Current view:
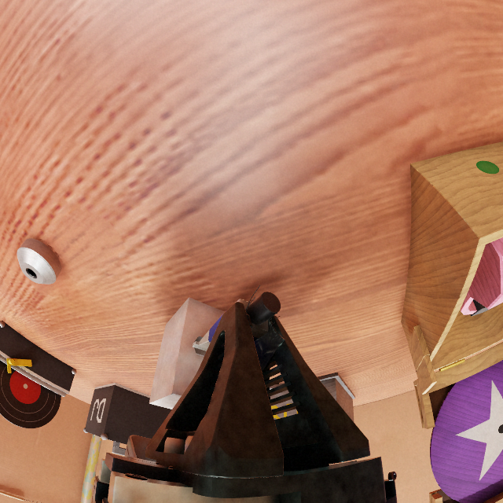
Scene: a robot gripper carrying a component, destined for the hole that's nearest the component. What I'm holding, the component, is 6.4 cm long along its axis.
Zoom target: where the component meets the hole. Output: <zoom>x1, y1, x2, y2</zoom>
<zoom>160, 270, 310, 420</zoom>
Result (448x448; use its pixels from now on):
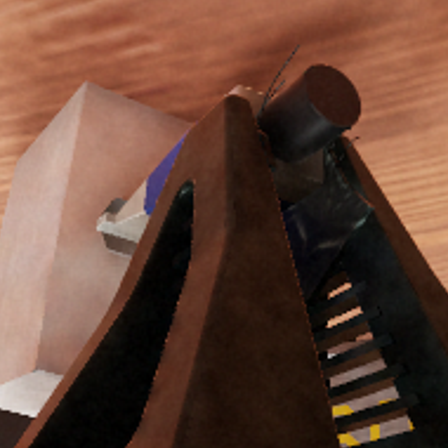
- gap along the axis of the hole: 1.9 mm
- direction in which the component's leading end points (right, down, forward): [-0.56, 0.61, 0.56]
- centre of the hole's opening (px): (149, 235)
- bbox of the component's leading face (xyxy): [95, 219, 191, 258]

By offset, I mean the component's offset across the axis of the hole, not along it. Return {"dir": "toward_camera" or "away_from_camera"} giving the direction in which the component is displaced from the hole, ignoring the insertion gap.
{"dir": "toward_camera"}

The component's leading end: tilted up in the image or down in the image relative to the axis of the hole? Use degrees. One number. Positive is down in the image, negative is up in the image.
1.2
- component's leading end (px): (144, 240)
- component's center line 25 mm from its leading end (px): (203, 195)
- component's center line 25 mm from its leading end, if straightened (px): (205, 198)

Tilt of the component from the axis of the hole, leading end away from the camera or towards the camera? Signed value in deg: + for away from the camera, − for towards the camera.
0.1
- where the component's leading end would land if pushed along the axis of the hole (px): (140, 242)
